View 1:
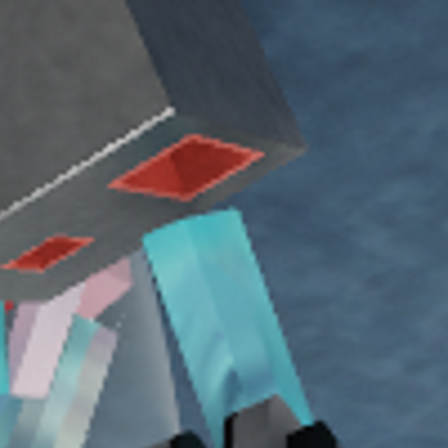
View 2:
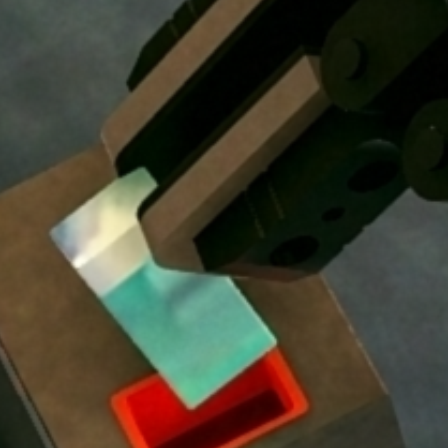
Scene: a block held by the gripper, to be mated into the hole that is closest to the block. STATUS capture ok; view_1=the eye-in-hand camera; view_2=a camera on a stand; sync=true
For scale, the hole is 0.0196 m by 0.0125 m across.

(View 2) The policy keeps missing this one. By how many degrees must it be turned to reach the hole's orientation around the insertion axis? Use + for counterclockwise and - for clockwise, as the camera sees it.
-8°

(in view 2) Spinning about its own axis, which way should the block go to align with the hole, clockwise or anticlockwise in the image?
It should go clockwise.

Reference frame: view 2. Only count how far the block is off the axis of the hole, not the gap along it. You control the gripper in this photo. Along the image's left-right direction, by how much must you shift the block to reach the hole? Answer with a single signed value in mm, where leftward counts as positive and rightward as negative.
+3 mm

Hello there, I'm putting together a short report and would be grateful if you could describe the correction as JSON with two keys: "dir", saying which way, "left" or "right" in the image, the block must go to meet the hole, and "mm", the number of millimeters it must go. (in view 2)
{"dir": "left", "mm": 3}

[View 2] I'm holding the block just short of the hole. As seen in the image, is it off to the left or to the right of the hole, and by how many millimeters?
To the right, 3 mm

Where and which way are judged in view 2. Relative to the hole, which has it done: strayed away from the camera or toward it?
away

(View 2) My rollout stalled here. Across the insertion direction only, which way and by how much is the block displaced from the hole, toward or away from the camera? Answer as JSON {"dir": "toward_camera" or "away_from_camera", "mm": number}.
{"dir": "away_from_camera", "mm": 2}

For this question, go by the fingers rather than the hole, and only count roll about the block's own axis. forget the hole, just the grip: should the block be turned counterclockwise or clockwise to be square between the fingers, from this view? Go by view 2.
clockwise

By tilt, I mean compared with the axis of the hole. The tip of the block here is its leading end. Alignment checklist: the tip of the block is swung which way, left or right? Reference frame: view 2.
right

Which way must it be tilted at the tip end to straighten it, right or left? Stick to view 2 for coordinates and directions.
left

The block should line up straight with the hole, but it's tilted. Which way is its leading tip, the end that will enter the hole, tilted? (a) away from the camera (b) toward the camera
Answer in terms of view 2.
b
